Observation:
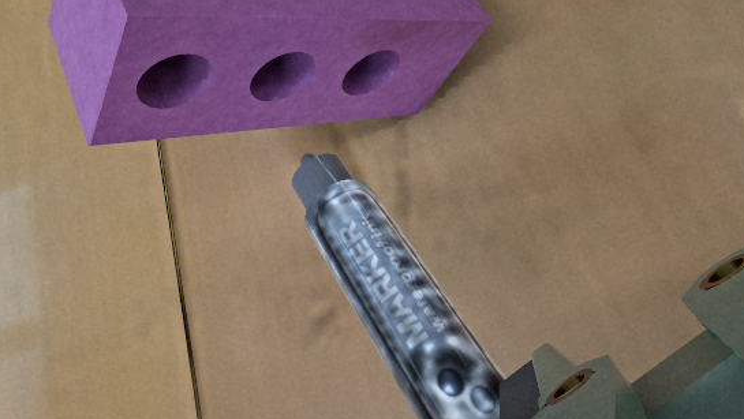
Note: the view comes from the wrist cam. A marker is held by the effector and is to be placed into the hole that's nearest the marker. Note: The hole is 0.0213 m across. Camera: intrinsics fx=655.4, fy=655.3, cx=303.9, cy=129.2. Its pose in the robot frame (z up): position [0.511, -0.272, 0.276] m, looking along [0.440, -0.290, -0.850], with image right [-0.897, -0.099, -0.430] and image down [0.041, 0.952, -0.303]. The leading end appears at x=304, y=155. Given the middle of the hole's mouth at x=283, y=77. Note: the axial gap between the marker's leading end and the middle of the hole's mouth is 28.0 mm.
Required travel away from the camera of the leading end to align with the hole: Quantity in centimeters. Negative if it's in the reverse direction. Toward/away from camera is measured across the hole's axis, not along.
0.33
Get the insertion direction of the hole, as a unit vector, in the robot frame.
[0.56, -0.83, 0.00]
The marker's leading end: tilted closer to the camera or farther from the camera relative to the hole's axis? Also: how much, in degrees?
11 degrees farther
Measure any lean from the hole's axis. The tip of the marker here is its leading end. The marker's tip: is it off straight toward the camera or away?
Away, by 11°.
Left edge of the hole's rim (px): x=251, y=94
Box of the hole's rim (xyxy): [250, 51, 315, 101]
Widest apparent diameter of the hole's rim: 72 px
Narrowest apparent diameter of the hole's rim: 40 px
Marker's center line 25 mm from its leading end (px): x=348, y=223
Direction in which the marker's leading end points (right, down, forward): [-0.43, -0.64, 0.64]
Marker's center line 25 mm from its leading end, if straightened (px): x=346, y=234
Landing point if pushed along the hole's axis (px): x=264, y=80
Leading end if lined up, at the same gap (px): x=324, y=151
